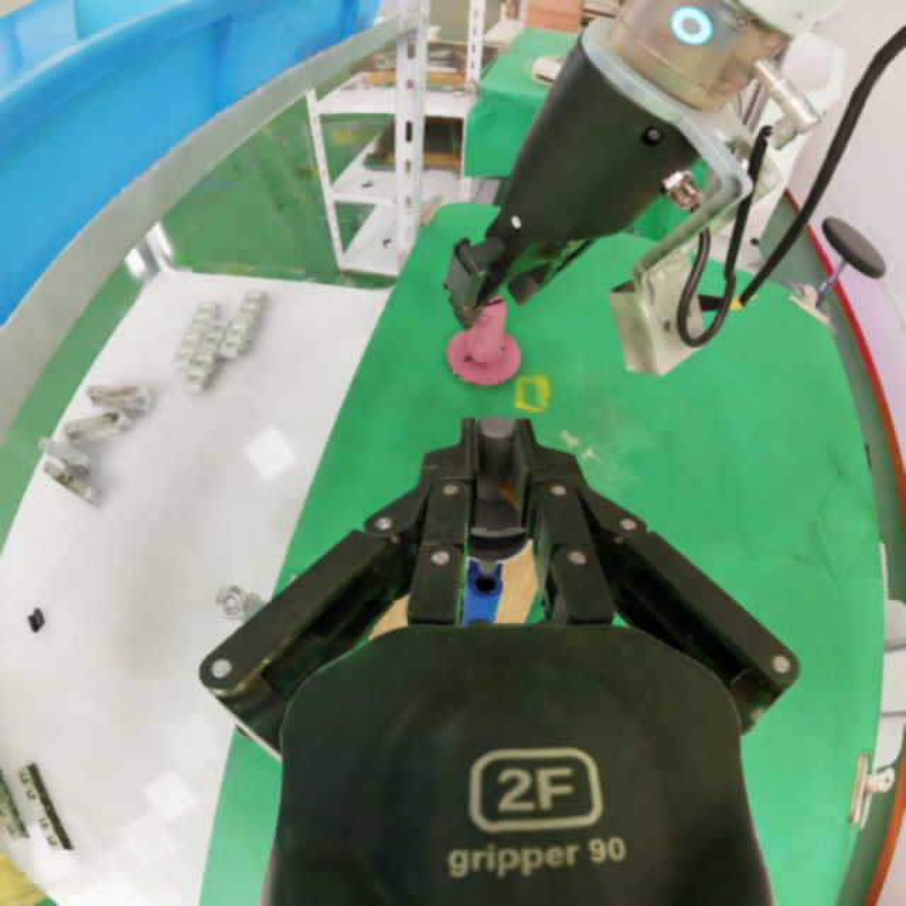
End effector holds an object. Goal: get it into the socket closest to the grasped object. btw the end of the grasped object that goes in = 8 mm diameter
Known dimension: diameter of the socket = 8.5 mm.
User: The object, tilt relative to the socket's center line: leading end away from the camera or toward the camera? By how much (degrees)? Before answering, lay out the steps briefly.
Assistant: If it were straight, the object would be seen about 41° from end-on
It's seen about 39° from end-on
Its tail end leans 41 - 39 = 2° toward the camera, so its leading end points away from the camera
=> away, 2°

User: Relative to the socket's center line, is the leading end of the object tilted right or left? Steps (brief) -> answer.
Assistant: Leading end at (487, 568)
50 mm back along its center line: (492, 487)
If it were straight, that would be at (505, 486)
The difference has a component of 11.8 px left
At about 2.57 px/mm, that's 11.8 / 2.57 = 4.6 mm
Its tail end leans asin(4.6 / 50) = 5° that way, so its leading end points right
=> right

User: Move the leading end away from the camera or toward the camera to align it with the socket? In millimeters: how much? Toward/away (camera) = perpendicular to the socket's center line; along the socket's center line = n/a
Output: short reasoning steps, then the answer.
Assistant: Leading end at (487, 568), socket at (485, 584)
Gap along the axis ≈ 5.1 mm
Pushed straight in, it lands at (485, 575)
Its miss has a component of 8.3 px away from the camera
Scale that way ≈ 1.64 px/mm
Offset = 8.3 / 1.64 = 5.1 mm
=> toward, 5.1 mm

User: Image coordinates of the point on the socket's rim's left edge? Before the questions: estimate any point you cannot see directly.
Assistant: (476, 582)

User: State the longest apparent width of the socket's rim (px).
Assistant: 19 px

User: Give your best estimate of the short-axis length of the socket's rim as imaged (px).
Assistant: 14 px

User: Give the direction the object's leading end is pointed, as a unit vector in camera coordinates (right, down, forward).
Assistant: [0.01, 0.81, 0.59]

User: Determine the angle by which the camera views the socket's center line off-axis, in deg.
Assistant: 39°

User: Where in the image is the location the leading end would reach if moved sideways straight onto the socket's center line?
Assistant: (486, 577)
